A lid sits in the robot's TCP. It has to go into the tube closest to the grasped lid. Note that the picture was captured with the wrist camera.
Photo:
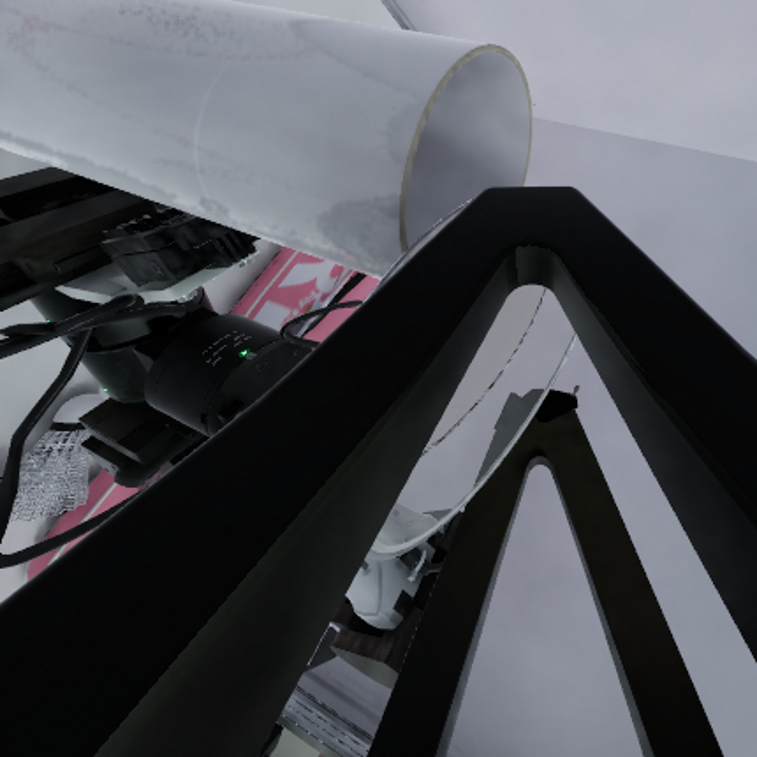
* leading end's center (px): (472, 323)
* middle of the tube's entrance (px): (485, 176)
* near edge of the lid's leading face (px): (347, 326)
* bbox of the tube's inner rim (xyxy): [405, 52, 530, 293]
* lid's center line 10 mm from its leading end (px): (509, 349)
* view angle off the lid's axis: 63°
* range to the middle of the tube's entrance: 9.8 cm
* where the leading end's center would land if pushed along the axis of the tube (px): (417, 304)
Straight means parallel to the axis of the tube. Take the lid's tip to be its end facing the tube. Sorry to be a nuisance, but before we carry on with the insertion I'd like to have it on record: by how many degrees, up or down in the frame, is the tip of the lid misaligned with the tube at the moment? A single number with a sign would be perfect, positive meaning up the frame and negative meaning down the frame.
+11°
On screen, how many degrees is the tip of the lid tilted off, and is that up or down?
11°, up
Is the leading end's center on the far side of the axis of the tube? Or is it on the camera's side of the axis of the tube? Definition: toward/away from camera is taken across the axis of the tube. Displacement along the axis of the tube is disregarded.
camera's side
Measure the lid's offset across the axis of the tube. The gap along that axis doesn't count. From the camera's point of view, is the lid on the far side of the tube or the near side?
The near side
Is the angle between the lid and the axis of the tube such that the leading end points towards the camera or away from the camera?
away
